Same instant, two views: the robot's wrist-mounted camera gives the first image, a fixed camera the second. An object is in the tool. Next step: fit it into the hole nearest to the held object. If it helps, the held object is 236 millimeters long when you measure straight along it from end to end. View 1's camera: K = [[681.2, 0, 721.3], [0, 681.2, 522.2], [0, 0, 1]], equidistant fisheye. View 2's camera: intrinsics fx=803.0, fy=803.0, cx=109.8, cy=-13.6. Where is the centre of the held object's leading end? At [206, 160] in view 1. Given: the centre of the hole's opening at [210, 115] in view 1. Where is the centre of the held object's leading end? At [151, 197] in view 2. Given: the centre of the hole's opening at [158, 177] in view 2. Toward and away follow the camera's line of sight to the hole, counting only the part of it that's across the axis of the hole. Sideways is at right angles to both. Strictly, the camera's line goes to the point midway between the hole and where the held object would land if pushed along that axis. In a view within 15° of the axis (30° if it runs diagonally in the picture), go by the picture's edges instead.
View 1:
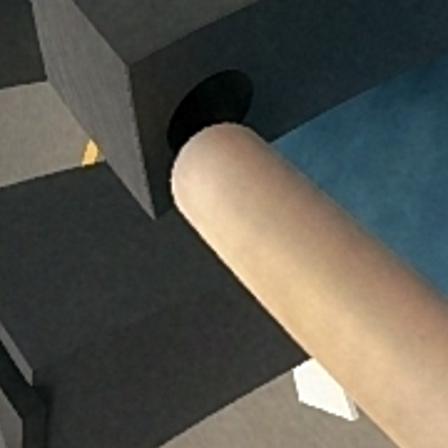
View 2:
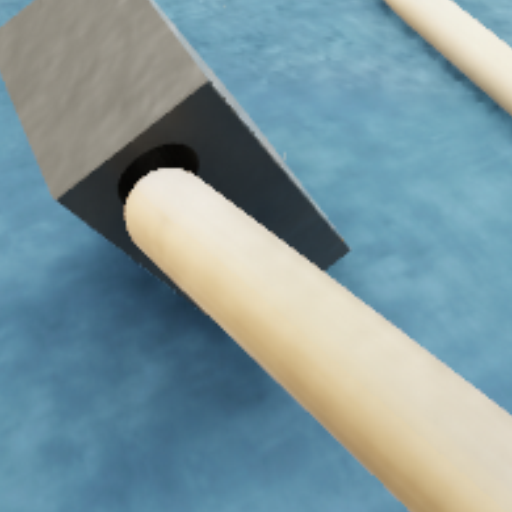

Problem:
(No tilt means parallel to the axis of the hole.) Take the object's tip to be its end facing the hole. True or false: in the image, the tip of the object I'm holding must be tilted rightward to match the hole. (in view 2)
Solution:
True
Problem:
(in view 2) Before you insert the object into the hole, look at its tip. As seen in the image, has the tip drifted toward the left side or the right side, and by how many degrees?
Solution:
The left side, 14 degrees
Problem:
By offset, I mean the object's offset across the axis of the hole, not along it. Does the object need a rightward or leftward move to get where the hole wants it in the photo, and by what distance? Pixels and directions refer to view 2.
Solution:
Rightward, 2.8 mm
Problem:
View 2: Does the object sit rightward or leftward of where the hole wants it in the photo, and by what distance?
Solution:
Leftward, 2.8 mm
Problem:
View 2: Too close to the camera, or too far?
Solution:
Too close.
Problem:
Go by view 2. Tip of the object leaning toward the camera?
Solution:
No
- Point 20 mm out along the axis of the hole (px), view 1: [281, 190]
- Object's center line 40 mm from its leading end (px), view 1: [349, 306]
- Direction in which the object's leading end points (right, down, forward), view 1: [-0.75, -0.66, 0.01]
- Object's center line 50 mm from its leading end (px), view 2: [382, 407]
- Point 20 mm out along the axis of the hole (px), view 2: [209, 265]
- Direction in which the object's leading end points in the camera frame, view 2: [-0.50, -0.28, 0.82]
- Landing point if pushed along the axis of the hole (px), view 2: [138, 173]
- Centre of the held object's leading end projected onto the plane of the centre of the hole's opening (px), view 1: [187, 138]
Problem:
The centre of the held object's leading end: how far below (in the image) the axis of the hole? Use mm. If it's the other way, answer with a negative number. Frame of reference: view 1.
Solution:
+4.8
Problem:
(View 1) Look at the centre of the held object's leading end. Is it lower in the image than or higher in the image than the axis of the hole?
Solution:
Lower
